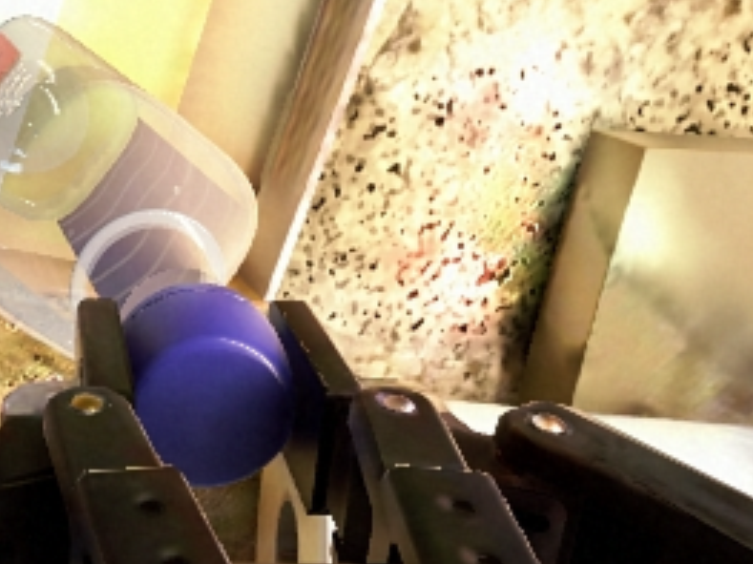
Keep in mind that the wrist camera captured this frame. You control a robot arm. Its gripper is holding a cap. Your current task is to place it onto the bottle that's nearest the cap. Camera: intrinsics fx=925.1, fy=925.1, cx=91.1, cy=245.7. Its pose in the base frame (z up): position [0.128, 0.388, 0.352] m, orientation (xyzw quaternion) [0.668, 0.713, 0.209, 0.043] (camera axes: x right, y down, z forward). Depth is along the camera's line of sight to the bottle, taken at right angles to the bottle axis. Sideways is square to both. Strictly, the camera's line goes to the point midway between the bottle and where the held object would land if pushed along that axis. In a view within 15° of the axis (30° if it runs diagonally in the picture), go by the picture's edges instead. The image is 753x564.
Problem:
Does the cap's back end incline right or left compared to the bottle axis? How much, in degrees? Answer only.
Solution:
Left, 9°

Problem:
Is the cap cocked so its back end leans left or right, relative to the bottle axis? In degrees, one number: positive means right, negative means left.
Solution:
-9

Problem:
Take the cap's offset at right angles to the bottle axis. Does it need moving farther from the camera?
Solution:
No.

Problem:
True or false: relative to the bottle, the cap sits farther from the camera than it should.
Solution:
True

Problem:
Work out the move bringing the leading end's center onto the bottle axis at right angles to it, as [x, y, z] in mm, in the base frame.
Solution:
[-1.7, -0.6, 0.0]

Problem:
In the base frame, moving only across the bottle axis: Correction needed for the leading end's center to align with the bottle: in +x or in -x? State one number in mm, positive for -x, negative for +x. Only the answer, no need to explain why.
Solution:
2

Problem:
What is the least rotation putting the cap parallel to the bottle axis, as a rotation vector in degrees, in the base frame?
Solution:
[-10, -2, 0]

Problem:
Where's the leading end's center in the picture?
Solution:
(191, 352)

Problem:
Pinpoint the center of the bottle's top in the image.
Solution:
(175, 324)

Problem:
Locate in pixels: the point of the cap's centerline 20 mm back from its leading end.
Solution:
(208, 412)

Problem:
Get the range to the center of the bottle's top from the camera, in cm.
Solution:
17.6 cm

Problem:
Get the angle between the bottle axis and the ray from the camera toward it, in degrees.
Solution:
31°

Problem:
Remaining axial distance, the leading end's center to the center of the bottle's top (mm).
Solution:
8 mm

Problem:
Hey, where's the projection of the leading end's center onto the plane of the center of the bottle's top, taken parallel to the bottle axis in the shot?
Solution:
(177, 332)
